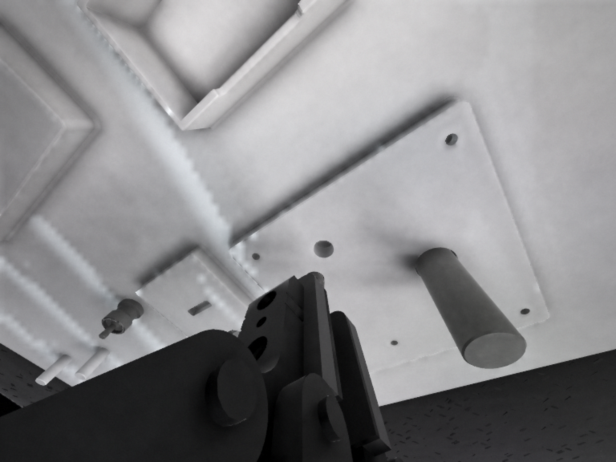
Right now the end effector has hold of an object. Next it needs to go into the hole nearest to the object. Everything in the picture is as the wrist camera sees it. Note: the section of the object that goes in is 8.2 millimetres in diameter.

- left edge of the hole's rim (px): [313, 248]
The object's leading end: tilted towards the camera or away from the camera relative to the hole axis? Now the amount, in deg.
2° away
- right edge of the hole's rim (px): [333, 250]
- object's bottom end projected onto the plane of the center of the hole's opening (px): [316, 260]
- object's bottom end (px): [314, 279]
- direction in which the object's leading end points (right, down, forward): [0.08, -0.42, 0.90]
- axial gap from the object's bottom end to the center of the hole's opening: 13.8 mm
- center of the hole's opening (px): [323, 249]
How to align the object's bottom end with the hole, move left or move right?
right
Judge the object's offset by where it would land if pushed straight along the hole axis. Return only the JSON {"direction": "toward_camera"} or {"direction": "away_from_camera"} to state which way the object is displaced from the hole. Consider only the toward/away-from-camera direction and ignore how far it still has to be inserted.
{"direction": "away_from_camera"}
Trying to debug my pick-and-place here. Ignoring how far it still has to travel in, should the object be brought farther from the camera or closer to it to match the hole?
Closer
